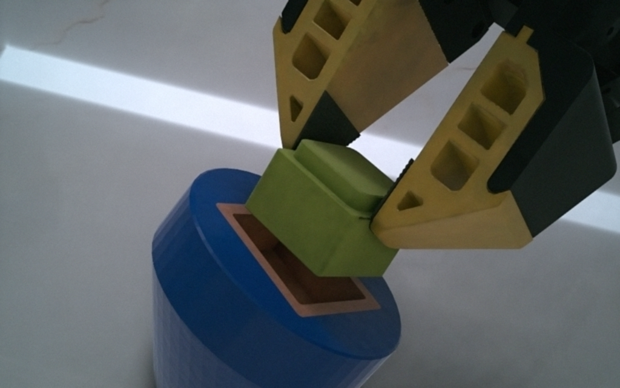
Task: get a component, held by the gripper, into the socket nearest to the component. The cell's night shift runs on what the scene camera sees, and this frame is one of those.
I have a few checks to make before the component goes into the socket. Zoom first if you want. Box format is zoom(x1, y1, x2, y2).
zoom(160, 60, 420, 320)
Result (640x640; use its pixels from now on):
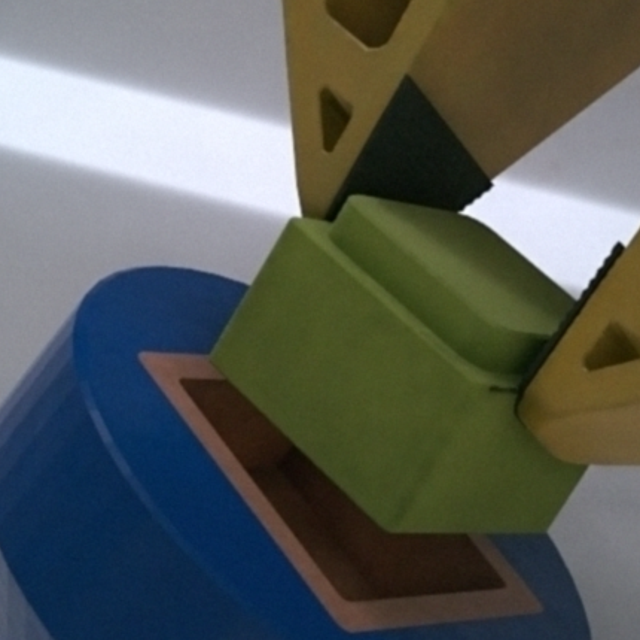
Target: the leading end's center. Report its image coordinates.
[379, 447]
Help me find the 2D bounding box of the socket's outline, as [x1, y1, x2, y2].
[174, 377, 510, 602]
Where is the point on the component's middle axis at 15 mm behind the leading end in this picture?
[446, 338]
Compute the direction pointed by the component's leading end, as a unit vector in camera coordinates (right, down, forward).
[-0.49, 0.82, 0.30]
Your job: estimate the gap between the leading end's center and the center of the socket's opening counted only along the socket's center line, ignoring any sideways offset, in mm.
6.1
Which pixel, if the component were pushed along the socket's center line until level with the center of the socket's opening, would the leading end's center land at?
[347, 484]
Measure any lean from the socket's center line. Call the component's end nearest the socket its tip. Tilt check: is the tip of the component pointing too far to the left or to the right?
right
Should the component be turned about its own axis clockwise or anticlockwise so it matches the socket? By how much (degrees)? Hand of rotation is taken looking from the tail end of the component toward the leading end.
3 degrees anticlockwise
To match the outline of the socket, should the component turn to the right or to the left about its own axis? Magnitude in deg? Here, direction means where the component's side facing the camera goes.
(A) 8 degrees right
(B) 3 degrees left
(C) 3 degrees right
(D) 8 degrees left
C
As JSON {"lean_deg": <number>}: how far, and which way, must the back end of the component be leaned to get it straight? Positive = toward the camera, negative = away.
{"lean_deg": 4}
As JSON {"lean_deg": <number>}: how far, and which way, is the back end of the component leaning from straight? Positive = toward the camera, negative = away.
{"lean_deg": -4}
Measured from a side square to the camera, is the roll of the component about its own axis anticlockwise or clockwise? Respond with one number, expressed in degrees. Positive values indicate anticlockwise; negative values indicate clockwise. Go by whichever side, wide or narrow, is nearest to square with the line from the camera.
-31
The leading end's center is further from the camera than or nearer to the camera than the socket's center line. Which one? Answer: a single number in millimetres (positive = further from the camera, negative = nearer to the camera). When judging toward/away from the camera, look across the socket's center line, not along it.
0.2
